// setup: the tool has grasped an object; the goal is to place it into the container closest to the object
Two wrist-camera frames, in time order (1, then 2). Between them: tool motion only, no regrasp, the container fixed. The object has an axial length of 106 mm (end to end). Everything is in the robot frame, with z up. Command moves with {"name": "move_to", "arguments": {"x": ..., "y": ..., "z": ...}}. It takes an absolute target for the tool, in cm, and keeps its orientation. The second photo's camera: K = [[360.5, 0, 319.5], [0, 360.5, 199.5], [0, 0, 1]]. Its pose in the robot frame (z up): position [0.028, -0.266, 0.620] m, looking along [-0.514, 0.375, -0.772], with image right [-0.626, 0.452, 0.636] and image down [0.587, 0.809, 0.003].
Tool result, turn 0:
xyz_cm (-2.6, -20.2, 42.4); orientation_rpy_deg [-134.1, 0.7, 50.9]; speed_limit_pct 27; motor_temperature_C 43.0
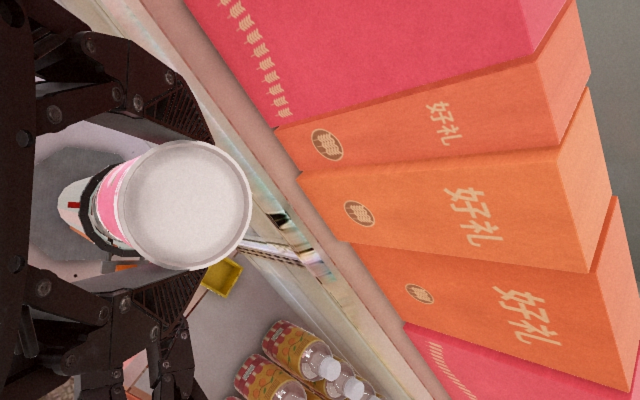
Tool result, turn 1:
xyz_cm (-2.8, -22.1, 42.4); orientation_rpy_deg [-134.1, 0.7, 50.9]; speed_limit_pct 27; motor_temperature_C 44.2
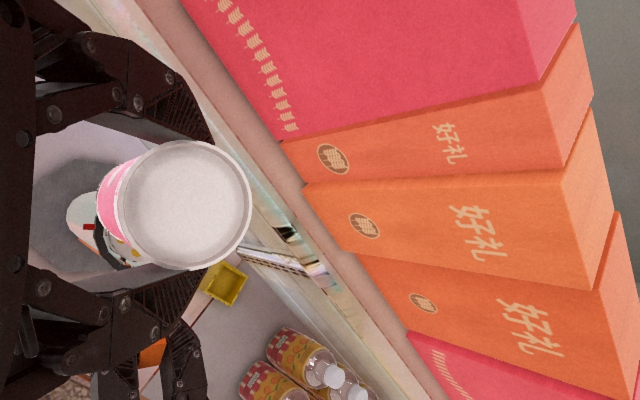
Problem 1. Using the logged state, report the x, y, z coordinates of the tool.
(-2.8, -22.1, 42.4)
